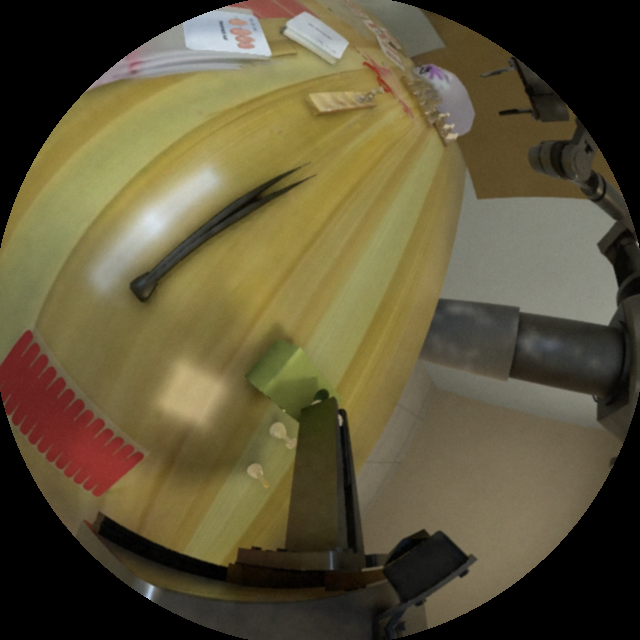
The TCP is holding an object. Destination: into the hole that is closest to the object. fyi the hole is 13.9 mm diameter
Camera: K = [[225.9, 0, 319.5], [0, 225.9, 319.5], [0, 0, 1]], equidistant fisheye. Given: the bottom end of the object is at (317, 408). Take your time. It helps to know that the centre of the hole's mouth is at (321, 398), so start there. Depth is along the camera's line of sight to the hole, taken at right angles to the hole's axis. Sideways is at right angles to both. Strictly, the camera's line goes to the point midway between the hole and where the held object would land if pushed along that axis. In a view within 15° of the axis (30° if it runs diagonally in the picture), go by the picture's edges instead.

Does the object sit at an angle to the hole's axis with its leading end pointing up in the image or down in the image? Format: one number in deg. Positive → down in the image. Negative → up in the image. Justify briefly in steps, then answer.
Leading end at (317, 408)
20 mm back along its center line: (335, 420)
If it were straight, that would be at (338, 421)
The difference has a component of 0.0 px up in the image
At about 1.67 px/mm, that's 0.0 / 1.67 = 0.0 mm
Its rear end leans asin(0.0 / 20) = 0° that way
Answer: 0

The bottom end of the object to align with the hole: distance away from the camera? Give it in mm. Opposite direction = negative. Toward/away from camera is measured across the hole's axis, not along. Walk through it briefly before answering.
Leading end at (317, 408), hole at (321, 398)
Gap along the axis ≈ 3.4 mm
Pushed straight in, it lands at (313, 406)
Its miss has a component of 2.0 px toward the camera
Scale that way ≈ 1.0 px/mm
Offset = 2.0 / 1.0 = 2.0 mm
Answer: 2.0

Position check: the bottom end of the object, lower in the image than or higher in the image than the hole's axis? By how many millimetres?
lower, 7.4 mm

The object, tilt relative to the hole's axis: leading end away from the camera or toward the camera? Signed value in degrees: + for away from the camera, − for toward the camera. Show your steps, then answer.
If it were straight, the object would be seen about 49° from end-on
It's seen about 41° from end-on
Its rear end leans 49 - 41 = 8° toward the camera, so its leading end points away from the camera
Answer: 8
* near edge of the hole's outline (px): (315, 394)
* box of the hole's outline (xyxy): [313, 388, 329, 407]
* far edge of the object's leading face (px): (322, 411)
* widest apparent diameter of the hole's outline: 21 px
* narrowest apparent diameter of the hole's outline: 14 px
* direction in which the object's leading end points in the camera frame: [-0.56, -0.04, 0.83]
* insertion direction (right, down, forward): [-0.64, -0.13, 0.76]
